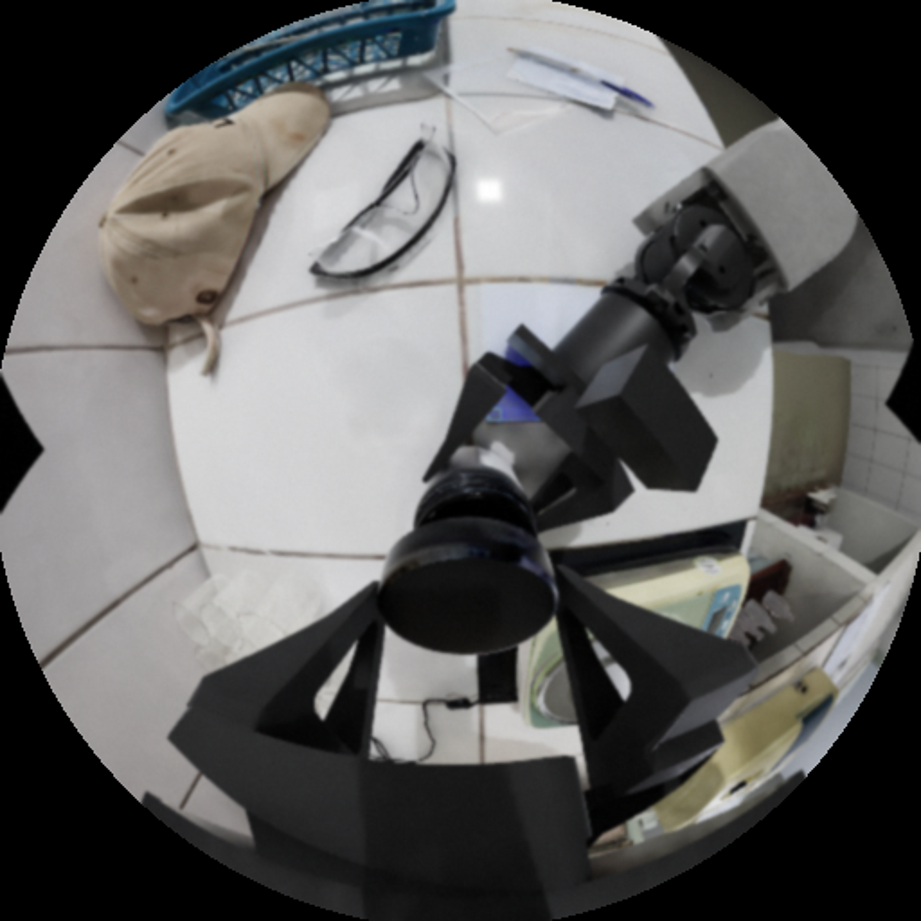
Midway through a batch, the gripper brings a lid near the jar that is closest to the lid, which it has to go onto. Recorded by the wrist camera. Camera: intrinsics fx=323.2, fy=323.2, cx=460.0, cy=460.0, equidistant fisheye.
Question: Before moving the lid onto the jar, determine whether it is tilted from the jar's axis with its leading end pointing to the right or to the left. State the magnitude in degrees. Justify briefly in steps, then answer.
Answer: Leading end at [467, 581]
10 mm back along its center line: [468, 601]
If it were straight, that would be at [467, 596]
The difference has a component of 0.5 px to the right
At about 2.78 px/mm, that's 0.5 / 2.78 = 0.2 mm
Its back end leans asin(0.2 / 10) = 1° that way, so its leading end points to the left
Answer: 1° left
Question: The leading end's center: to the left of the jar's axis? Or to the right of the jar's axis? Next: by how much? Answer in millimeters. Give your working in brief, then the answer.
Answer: Leading end at [467, 581], jar at [475, 553]
Gap along the axis ≈ 23.1 mm
Pushed straight on, it lands at [467, 552]
Its miss has a component of 7.9 px to the left
Scale that way ≈ 2.23 px/mm
Offset = 7.9 / 2.23 = 3.5 mm
Answer: 3.5 mm left
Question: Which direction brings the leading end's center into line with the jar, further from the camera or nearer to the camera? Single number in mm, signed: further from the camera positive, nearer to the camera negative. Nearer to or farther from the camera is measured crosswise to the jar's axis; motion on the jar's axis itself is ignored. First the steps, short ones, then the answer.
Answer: Leading end at [467, 581], jar at [475, 553]
Gap along the axis ≈ 23.1 mm
Pushed straight on, it lands at [467, 552]
Its miss has a component of 1.2 px nearer to the camera
Scale that way ≈ 1.91 px/mm
Offset = 1.2 / 1.91 = 0.6 mm
Answer: 0.6
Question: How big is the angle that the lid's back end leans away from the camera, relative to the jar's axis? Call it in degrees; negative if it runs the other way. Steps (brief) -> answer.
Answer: If it were straight, the lid would be seen about 35° from end-on
It's seen about 50° from end-on
Its back end leans 50 - 35 = 15° further from the camera, so its leading end points nearer to the camera
Answer: 15
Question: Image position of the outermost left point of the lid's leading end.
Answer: [384, 581]
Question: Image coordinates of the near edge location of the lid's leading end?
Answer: [465, 515]
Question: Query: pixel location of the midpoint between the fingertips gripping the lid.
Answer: [467, 588]
